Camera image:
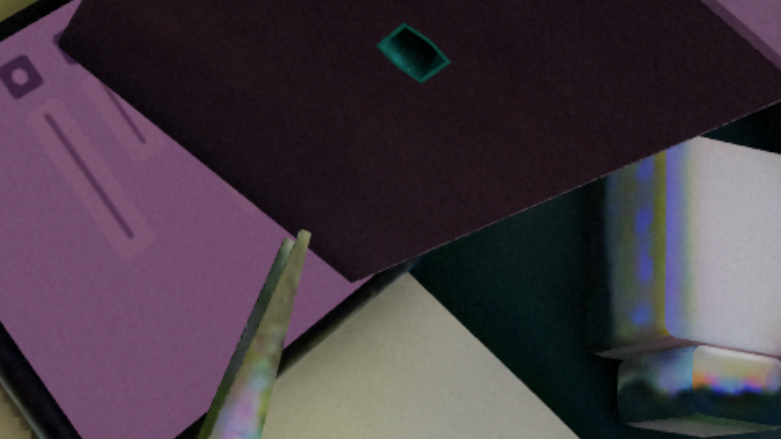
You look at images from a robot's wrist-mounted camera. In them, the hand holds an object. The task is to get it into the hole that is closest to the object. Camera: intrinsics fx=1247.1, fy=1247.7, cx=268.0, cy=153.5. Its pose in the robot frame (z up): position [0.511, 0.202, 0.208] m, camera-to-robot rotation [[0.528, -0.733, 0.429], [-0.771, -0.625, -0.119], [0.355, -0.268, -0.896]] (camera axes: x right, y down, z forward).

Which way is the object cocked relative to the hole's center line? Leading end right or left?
Left
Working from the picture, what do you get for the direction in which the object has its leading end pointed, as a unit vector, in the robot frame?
[0.96, 0.26, 0.03]
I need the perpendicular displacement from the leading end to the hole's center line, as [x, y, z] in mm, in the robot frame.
[0.0, 2.4, 8.0]
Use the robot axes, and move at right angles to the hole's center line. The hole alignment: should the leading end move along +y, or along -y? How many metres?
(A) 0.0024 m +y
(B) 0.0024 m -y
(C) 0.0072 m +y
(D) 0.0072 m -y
A
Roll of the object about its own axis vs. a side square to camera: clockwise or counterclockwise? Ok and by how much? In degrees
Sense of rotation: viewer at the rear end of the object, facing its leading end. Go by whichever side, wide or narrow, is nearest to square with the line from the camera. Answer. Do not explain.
Clockwise, 17°
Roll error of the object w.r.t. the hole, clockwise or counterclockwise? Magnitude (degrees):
0°
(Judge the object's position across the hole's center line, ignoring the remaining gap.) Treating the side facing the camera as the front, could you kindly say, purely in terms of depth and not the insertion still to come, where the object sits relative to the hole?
Behind it
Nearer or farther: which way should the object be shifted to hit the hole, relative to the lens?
Nearer
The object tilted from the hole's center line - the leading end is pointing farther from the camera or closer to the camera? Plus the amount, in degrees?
Closer, 5°
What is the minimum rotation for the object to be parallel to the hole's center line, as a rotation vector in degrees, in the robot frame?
[0, 2, -15]
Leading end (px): (297, 235)
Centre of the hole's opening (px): (413, 53)
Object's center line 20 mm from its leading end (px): (244, 391)
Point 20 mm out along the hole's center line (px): (331, 173)
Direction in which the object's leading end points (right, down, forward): [0.32, -0.88, 0.35]
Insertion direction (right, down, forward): [0.53, -0.73, 0.43]
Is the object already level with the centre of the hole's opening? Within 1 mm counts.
No
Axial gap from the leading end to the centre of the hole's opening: 0.0253 m
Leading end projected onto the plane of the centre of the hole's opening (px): (398, 86)
